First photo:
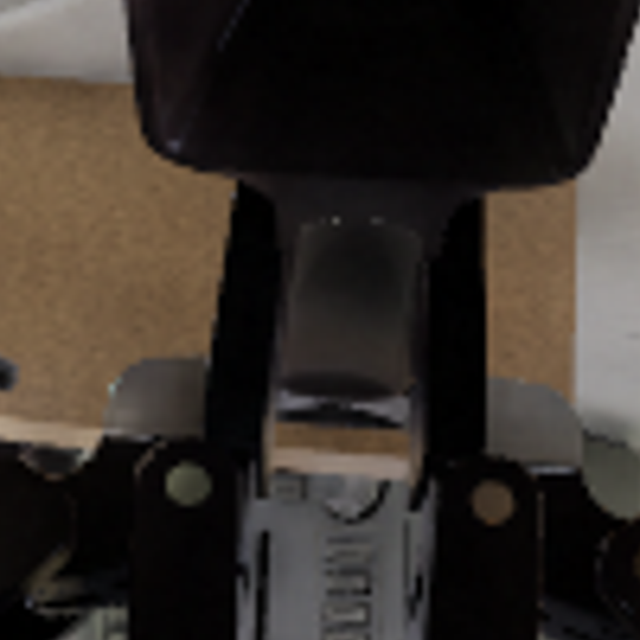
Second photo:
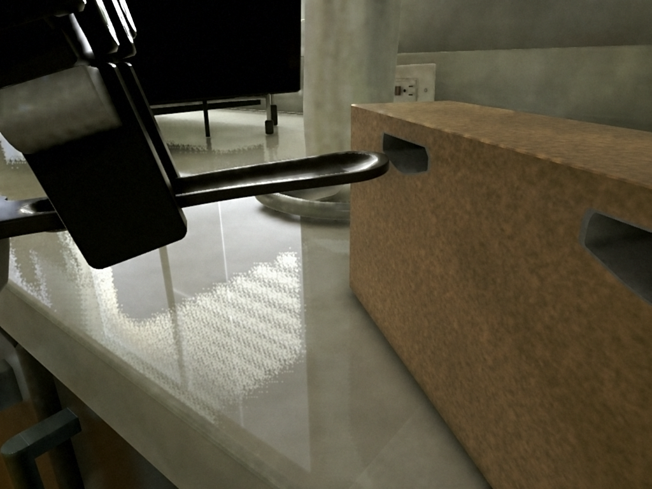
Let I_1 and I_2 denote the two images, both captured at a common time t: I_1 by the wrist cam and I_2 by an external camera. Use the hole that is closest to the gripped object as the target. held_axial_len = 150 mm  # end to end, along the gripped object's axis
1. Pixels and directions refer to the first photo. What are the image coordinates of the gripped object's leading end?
(333, 396)
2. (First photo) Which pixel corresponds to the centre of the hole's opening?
(338, 402)
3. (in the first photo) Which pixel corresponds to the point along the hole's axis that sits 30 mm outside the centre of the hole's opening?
(342, 372)
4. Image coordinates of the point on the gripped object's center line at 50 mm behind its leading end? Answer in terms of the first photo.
(341, 294)
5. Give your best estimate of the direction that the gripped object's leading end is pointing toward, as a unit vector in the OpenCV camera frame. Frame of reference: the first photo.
[-0.04, 0.50, 0.87]
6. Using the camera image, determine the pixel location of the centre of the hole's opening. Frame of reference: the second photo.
(402, 156)
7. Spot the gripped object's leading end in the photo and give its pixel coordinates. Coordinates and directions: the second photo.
(385, 158)
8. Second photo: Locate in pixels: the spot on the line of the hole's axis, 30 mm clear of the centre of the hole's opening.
(294, 164)
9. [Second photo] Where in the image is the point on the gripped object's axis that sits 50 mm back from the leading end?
(196, 199)
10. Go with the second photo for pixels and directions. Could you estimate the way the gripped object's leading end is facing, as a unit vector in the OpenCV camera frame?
[0.95, -0.23, 0.20]
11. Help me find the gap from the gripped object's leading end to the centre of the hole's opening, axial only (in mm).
5.5 mm
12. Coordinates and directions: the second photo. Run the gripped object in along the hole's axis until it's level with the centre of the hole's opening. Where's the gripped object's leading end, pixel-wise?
(404, 157)
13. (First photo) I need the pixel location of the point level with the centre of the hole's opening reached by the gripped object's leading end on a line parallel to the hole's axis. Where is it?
(333, 401)
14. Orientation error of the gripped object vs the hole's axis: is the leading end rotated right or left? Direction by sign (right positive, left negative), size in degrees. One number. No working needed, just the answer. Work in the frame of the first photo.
-0.2
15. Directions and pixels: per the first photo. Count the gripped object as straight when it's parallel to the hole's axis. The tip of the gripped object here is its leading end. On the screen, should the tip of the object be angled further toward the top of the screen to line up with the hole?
Yes
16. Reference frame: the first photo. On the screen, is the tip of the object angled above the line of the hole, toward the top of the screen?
No
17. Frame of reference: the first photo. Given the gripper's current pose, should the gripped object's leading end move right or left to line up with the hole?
Right
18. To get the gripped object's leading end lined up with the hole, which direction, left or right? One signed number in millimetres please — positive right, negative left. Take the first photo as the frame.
1.0
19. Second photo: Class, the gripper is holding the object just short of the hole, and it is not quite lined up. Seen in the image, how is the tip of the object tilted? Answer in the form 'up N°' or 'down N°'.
up 7.4°
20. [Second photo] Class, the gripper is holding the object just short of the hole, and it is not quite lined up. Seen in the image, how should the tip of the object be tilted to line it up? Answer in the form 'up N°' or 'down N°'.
down 7.4°
